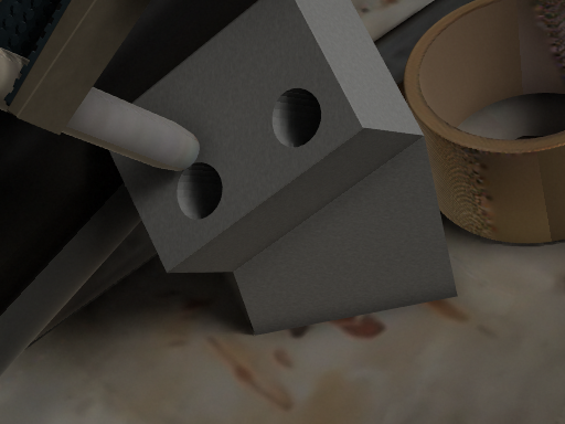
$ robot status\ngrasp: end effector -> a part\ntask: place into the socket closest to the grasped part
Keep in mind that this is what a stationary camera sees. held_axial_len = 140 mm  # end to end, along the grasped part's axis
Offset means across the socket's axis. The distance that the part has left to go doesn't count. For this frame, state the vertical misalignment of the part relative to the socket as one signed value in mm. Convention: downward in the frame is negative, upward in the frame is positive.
+12 mm
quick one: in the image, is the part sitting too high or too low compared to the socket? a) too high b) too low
a
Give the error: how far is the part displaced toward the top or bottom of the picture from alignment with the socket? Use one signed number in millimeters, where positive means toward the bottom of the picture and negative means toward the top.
-12 mm
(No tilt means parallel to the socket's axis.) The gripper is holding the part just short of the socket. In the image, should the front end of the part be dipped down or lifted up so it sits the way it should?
up
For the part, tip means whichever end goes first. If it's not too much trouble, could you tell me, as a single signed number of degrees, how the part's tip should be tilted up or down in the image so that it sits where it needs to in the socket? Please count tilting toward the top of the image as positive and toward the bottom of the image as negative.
+8°
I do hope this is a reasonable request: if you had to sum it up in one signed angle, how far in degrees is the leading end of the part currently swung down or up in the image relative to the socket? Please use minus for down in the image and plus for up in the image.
-8°
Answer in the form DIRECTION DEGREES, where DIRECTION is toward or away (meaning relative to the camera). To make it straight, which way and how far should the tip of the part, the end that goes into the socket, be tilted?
toward 5
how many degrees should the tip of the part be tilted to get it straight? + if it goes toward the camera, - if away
+5°
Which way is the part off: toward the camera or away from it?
Away from the camera, 5 mm.
